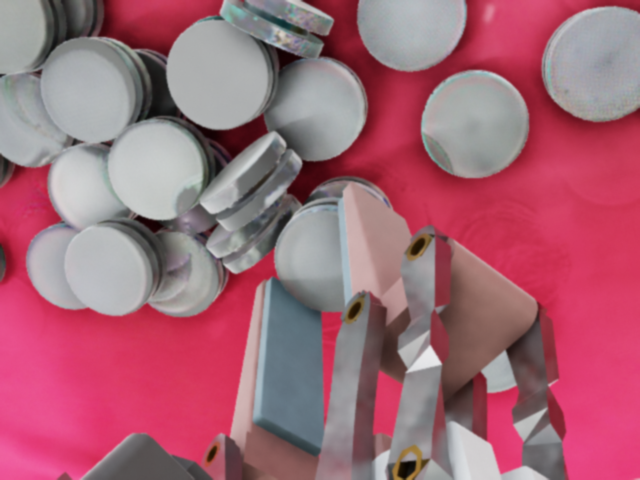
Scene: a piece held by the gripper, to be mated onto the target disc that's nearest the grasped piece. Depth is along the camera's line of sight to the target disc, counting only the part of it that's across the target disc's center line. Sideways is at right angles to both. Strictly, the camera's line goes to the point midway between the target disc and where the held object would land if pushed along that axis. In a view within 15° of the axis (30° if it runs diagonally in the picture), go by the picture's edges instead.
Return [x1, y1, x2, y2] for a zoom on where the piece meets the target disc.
[250, 160, 450, 360]
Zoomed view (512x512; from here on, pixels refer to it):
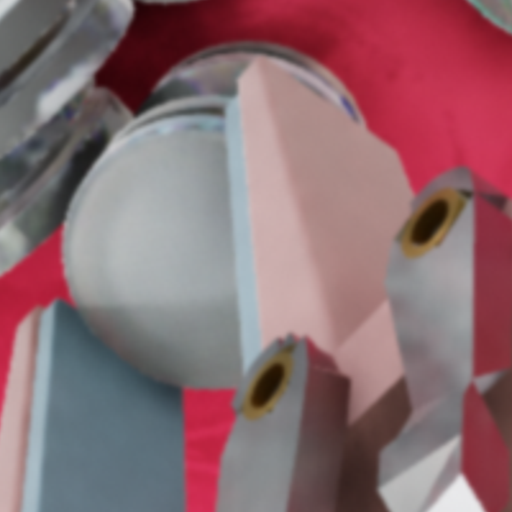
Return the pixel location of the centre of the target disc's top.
[238, 183]
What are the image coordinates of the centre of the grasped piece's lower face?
[218, 223]
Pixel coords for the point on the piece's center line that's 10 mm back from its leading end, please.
[204, 254]
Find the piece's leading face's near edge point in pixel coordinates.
[276, 109]
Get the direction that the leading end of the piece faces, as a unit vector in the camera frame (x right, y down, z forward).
[0.18, -0.35, 0.92]
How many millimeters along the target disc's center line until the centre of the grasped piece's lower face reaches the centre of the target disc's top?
18.4 mm
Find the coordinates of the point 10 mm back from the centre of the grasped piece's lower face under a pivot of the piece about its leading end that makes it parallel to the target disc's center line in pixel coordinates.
[205, 249]
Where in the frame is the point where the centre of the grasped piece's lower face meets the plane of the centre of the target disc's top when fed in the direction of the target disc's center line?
[239, 181]
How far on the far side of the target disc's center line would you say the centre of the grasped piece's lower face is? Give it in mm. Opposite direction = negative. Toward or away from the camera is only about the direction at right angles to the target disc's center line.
-0.2
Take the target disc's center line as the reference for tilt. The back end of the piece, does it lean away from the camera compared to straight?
Yes
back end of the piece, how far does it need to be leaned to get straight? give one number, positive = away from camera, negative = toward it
-3°
